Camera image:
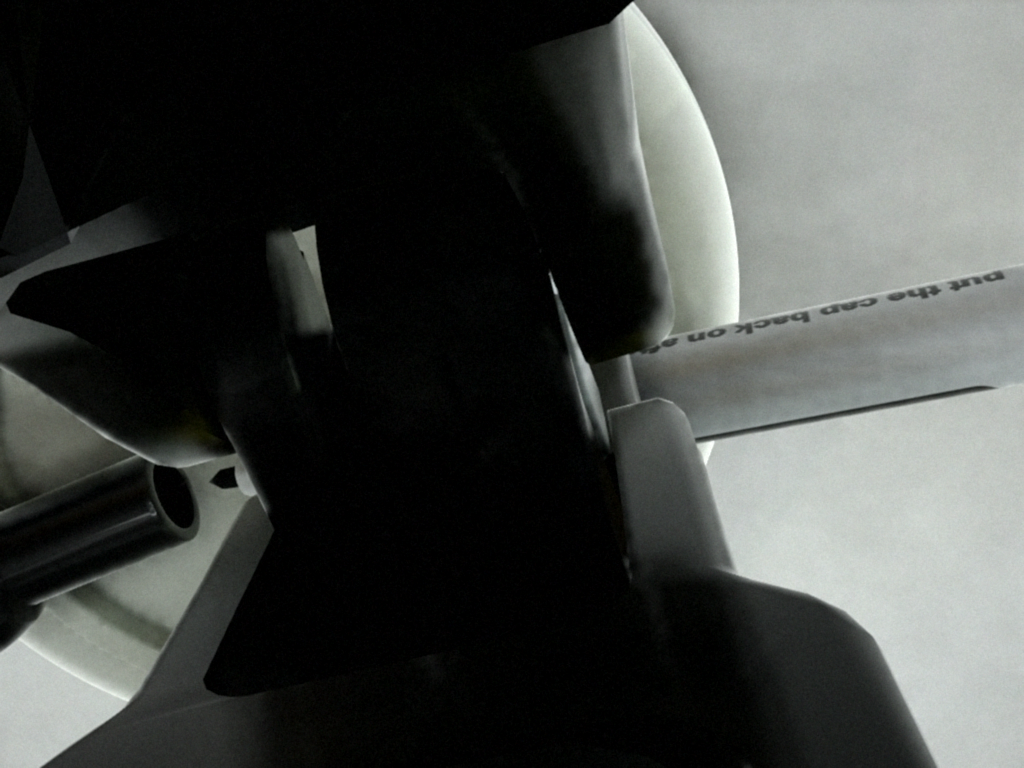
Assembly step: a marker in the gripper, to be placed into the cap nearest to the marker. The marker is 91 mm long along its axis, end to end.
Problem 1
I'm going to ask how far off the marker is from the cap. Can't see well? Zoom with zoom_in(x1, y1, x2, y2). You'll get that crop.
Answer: zoom_in(90, 400, 270, 580)
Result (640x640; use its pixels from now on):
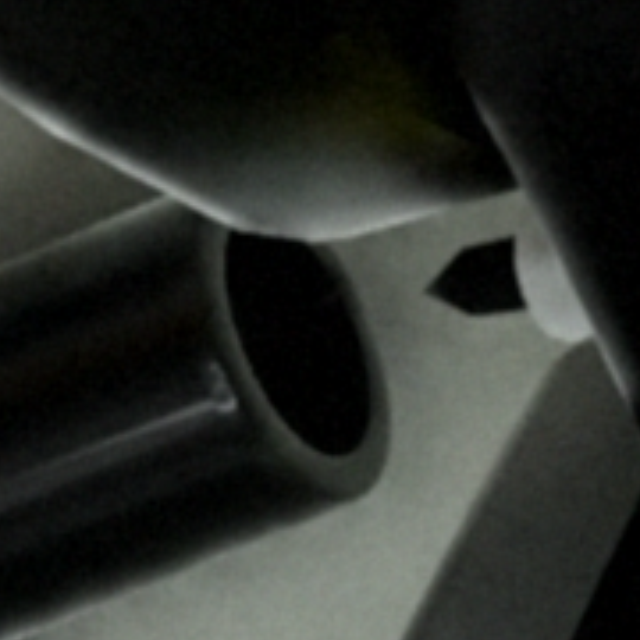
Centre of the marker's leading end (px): (421, 292)
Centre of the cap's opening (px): (299, 334)
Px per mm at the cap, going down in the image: 35.3
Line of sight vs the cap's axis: 65°
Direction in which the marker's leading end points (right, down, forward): [-0.95, 0.19, 0.24]
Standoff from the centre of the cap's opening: 5 mm
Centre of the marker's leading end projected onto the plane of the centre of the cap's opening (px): (274, 352)
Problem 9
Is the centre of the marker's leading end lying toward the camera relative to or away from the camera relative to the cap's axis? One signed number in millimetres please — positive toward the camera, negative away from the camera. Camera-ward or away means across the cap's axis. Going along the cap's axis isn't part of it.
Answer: +2
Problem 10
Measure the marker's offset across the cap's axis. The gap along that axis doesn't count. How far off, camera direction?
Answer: 2 mm too close to the camera.
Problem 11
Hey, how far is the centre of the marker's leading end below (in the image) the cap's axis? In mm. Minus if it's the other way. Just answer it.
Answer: 0
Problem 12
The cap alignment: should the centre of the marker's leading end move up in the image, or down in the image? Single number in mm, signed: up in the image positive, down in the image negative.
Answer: 0
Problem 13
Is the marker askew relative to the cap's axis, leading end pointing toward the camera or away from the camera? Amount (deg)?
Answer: Away, 6°
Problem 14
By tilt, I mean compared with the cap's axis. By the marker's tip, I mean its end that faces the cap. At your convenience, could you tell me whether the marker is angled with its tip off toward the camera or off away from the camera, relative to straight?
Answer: Away
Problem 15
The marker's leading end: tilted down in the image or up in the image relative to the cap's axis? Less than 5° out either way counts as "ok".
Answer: Up
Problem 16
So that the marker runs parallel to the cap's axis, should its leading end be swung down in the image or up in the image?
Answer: Down
